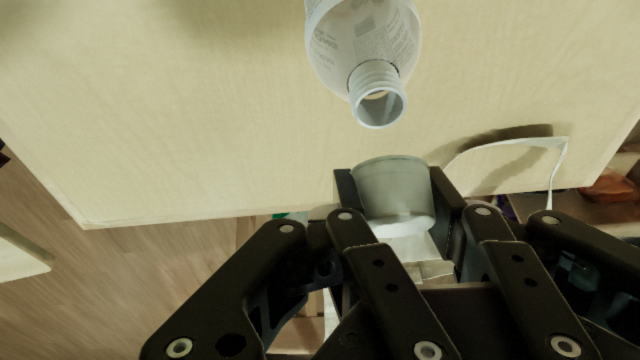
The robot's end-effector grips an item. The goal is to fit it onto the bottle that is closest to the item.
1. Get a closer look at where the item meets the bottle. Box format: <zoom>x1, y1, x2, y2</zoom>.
<zoom>220, 0, 470, 250</zoom>
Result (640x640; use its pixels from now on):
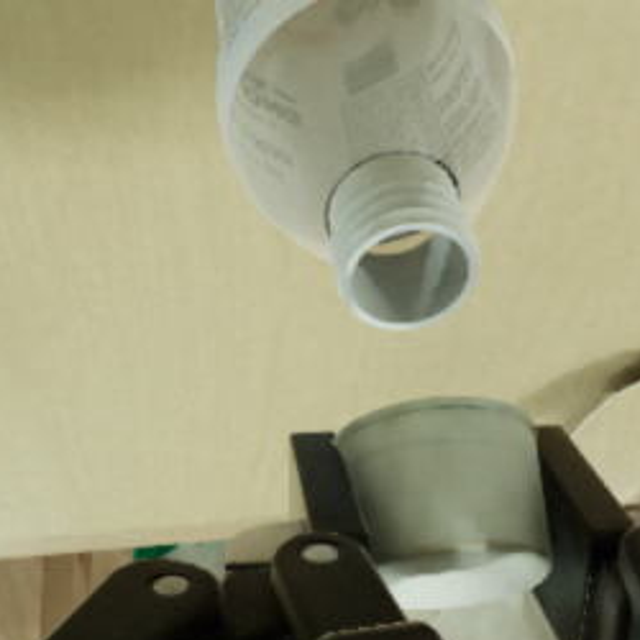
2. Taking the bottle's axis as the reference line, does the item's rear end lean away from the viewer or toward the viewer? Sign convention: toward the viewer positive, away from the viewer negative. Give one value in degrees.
-16
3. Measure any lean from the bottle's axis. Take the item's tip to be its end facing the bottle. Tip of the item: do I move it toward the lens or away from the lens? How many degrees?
Away from the lens, 16°
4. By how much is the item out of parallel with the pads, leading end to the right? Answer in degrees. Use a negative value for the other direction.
0
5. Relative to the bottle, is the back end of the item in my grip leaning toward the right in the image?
No
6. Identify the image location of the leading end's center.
(431, 441)
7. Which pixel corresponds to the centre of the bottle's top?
(409, 278)
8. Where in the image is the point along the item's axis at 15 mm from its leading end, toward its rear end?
(441, 530)
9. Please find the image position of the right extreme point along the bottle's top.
(478, 260)
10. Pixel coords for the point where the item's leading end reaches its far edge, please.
(443, 478)
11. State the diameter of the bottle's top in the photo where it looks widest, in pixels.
139
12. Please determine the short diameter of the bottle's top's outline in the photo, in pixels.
104
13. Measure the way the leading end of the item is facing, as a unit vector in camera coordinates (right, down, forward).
[-0.04, -0.91, 0.40]
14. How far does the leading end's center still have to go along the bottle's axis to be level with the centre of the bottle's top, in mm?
39.4 mm
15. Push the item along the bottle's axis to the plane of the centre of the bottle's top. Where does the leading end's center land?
(393, 282)
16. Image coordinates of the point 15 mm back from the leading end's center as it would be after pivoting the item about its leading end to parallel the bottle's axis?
(448, 516)
